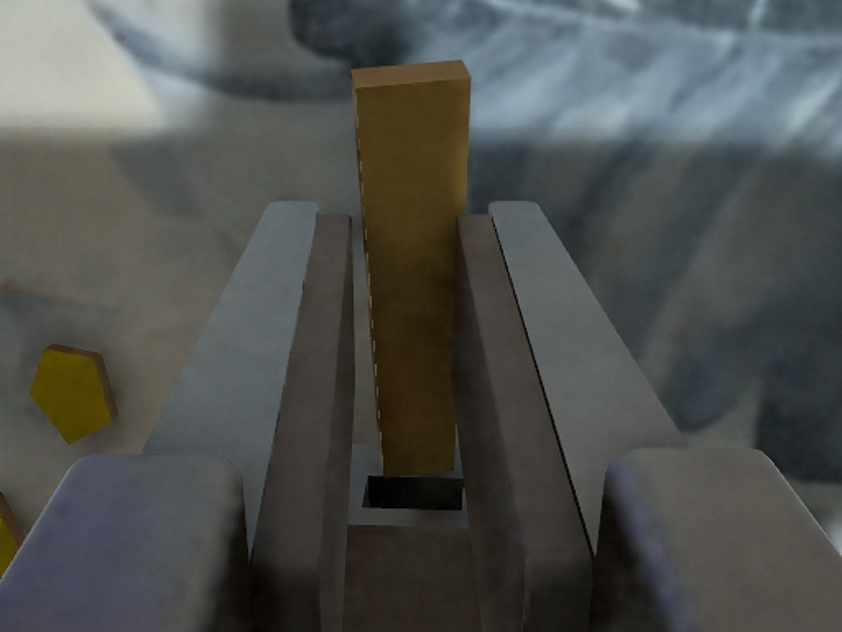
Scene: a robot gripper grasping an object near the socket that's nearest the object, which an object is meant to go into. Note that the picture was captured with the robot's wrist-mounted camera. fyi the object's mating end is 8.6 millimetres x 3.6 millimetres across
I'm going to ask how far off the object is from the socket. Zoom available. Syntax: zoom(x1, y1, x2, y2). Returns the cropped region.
zoom(220, 150, 610, 540)
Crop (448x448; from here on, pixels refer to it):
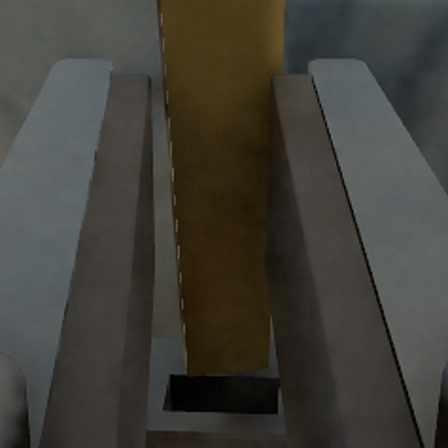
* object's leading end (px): x=225, y=360
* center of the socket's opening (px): x=222, y=394
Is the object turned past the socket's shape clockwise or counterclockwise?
counterclockwise
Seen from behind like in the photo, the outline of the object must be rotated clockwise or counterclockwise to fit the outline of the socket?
clockwise
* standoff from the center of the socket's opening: 0.6 mm
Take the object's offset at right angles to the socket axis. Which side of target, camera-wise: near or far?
Far.
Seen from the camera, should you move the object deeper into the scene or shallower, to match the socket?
Shallower
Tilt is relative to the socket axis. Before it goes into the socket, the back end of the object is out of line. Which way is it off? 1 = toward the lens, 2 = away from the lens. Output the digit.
1
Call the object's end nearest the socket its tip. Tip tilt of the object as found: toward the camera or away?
As found, the tip is tilted 11° away from the camera.
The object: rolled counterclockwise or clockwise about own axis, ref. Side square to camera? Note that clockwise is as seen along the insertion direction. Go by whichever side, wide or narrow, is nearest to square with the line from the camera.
counterclockwise
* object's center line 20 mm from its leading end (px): x=223, y=199
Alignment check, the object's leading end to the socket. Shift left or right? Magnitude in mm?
0.4 mm left
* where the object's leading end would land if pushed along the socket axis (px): x=225, y=365
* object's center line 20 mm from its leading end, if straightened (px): x=221, y=175
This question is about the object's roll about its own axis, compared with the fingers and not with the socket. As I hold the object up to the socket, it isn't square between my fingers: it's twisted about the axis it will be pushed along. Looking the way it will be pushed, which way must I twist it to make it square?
Clockwise
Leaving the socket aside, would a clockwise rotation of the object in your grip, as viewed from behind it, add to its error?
No
